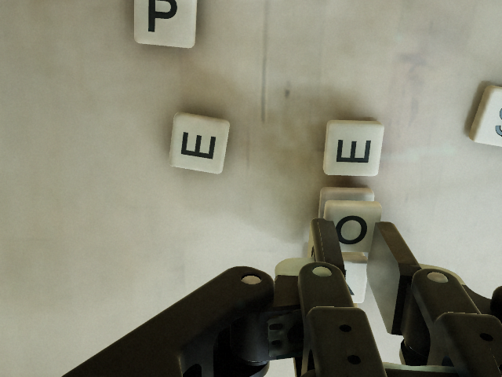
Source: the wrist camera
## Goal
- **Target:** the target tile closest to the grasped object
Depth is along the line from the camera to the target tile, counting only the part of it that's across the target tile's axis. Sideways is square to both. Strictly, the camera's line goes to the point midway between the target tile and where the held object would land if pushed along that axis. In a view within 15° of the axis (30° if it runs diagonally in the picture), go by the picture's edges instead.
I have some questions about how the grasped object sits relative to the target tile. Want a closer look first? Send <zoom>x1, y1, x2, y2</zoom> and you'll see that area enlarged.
<zoom>300, 170, 410, 280</zoom>
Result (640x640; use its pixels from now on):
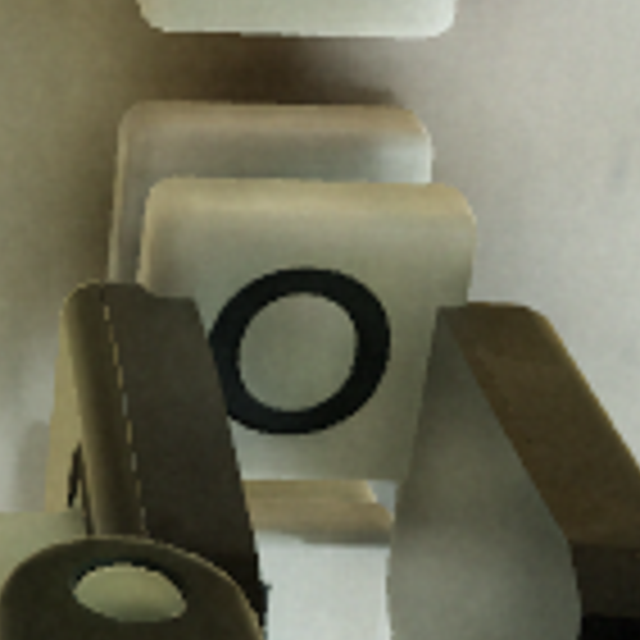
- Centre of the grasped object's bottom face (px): (289, 315)
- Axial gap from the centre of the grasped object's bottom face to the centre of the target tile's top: 6.2 mm
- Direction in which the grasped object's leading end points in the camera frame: [0.00, -0.47, 0.88]
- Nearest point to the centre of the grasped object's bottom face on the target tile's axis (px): (287, 315)
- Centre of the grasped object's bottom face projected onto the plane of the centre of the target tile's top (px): (271, 269)

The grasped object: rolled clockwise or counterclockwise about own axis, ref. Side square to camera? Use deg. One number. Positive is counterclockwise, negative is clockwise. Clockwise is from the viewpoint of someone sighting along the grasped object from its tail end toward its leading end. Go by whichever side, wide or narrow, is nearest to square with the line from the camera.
-22
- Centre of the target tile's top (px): (269, 270)
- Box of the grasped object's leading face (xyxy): [117, 173, 469, 449]

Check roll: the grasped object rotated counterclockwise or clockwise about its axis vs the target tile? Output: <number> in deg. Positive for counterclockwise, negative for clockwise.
0

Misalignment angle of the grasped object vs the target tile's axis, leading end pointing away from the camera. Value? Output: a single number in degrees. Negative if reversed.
-5

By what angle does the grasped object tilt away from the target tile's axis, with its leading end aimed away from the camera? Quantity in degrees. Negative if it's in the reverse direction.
-5
